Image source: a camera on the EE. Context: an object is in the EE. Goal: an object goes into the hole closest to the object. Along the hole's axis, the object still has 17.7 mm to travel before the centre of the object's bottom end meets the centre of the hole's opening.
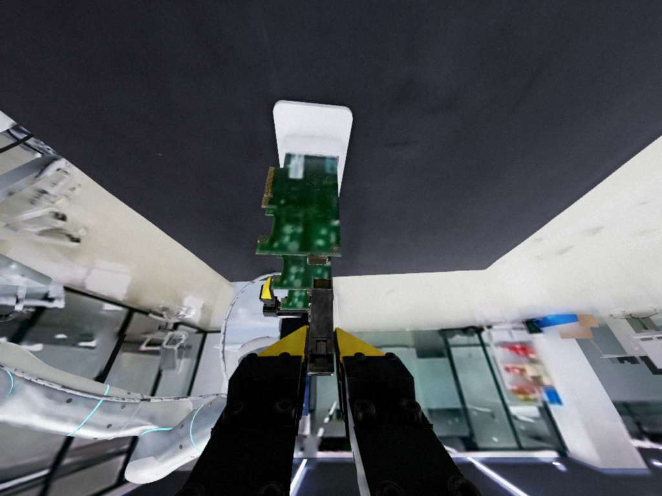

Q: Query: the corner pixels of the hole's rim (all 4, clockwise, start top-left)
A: (308, 258), (327, 258), (326, 264), (308, 264)
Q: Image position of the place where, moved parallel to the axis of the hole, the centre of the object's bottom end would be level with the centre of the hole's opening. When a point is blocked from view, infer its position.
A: (322, 255)
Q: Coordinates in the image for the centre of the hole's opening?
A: (317, 261)
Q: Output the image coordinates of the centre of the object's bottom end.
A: (322, 277)
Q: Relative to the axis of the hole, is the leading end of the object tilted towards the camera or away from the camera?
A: away
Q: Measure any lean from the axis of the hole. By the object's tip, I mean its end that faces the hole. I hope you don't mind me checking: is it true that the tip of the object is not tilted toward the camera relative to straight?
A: Yes
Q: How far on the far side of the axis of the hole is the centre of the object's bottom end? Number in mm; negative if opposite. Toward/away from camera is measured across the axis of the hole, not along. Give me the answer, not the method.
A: -9.9
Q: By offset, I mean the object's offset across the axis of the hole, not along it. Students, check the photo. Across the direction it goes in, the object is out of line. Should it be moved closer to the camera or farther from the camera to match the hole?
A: Farther
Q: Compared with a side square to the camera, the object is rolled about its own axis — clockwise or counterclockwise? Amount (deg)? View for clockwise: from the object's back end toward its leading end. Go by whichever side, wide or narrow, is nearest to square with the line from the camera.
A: clockwise, 2.9 deg
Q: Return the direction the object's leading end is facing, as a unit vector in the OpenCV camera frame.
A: [-0.01, -0.80, 0.60]
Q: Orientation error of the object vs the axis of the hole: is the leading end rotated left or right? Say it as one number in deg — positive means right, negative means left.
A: 0.7
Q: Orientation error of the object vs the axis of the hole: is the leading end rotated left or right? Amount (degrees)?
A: right, 0.7 deg
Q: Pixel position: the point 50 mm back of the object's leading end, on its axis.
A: (320, 359)
